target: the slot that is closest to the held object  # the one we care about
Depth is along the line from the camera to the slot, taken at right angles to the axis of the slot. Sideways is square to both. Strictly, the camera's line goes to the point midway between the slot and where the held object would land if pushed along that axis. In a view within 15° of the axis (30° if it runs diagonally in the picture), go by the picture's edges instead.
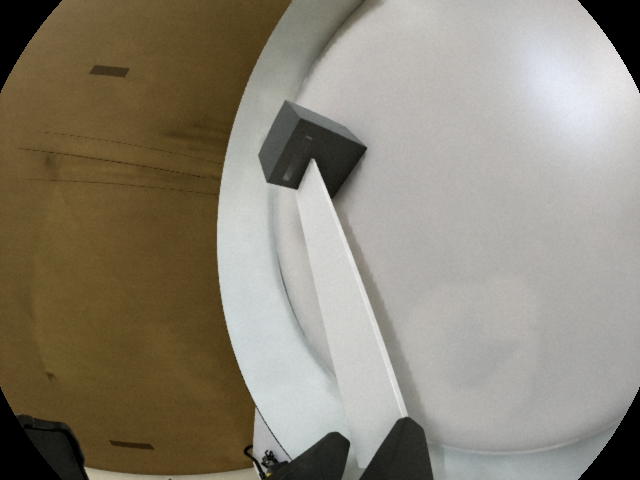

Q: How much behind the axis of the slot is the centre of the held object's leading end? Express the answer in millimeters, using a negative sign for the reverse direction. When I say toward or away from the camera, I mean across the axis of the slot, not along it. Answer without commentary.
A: +19.6
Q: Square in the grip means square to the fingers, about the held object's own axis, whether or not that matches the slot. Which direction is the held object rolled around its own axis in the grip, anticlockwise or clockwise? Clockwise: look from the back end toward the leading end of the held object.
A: Anticlockwise
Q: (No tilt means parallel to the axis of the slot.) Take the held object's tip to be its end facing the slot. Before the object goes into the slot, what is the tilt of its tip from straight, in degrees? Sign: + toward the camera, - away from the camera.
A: -8.6°
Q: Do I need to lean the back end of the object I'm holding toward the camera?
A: No.
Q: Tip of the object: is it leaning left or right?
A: Right.
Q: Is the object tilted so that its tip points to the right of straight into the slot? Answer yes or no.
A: yes
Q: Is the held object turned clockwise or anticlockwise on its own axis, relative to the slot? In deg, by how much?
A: 5.9° anticlockwise
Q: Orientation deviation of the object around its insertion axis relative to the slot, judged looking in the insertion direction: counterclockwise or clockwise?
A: counterclockwise
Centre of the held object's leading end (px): [304, 176]
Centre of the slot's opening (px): [296, 159]
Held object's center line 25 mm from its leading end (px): [309, 192]
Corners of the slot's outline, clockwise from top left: [305, 137], [311, 139], [288, 179], [282, 178]
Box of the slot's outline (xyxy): [282, 137, 311, 179]
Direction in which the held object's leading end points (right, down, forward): [-0.19, -0.69, 0.70]
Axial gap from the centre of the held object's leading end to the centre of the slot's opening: 1.2 mm
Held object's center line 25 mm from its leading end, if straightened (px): [313, 194]
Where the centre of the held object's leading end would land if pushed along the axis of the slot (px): [304, 176]
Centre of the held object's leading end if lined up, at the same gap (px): [297, 160]
